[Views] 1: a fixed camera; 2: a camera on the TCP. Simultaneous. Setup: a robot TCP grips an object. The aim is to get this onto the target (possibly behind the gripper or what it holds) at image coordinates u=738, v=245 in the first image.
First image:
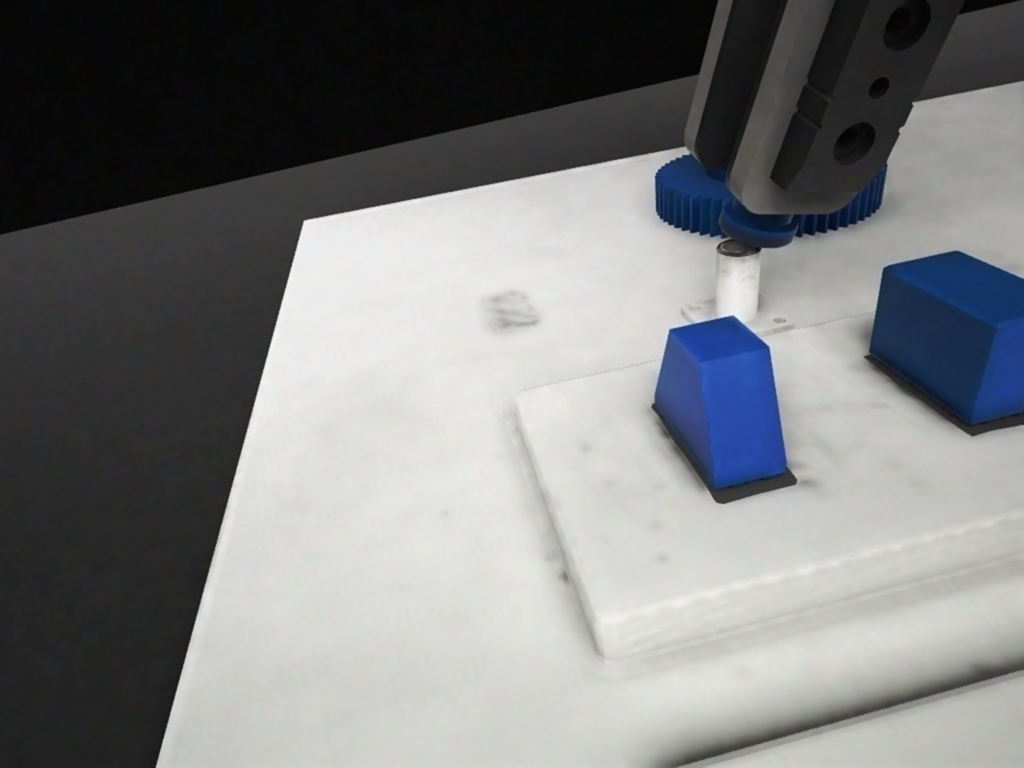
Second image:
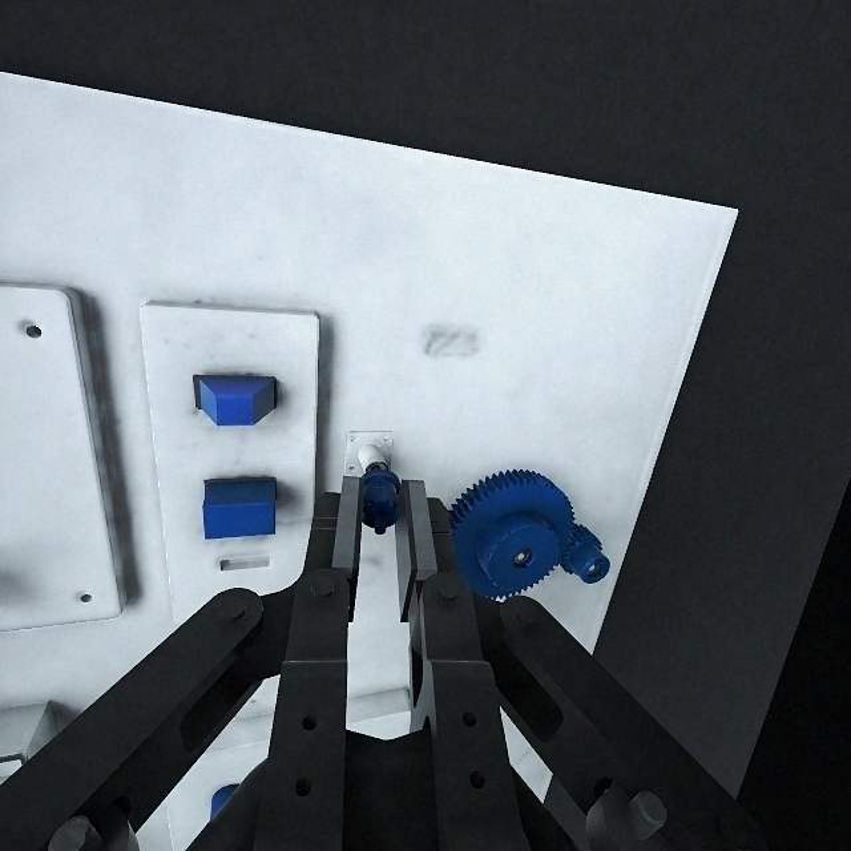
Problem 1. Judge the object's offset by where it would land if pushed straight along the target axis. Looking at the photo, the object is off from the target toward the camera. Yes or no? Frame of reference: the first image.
No
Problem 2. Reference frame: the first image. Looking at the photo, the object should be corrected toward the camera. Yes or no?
Yes
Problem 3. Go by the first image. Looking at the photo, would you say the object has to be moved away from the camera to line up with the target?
No
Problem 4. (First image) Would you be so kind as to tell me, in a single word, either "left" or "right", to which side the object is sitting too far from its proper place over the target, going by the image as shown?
right
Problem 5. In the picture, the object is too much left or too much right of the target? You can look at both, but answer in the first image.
Too much right
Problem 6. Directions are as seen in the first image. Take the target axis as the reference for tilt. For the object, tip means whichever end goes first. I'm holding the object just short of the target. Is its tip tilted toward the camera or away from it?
Away from the camera.
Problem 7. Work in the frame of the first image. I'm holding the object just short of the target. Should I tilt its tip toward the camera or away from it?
Toward the camera.
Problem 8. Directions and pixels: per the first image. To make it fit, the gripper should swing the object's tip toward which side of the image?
Right
